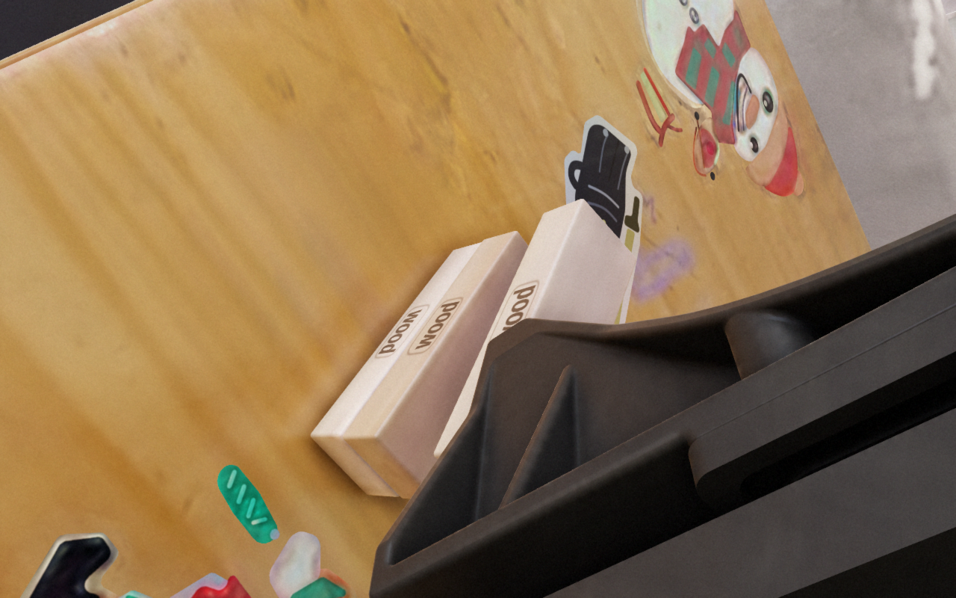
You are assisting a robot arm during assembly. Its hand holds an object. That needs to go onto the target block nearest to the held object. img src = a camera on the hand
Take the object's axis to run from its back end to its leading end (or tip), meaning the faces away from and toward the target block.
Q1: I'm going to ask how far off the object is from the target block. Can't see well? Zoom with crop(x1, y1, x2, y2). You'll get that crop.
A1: crop(270, 60, 770, 560)
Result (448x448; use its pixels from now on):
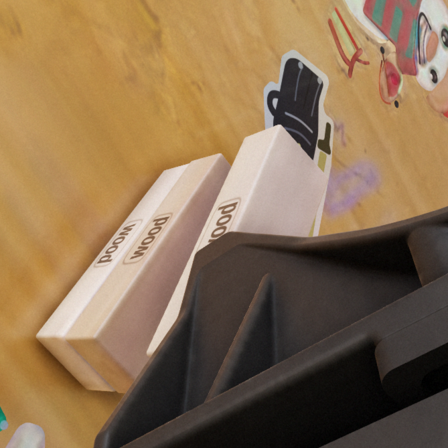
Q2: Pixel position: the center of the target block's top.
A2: (188, 264)
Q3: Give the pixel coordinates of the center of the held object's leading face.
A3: (228, 261)
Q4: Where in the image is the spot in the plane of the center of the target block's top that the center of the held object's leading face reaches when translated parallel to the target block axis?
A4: (188, 266)
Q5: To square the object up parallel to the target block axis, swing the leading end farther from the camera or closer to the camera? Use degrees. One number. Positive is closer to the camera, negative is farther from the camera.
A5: 0
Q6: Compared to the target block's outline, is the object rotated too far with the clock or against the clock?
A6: against
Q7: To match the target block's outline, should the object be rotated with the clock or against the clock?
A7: with
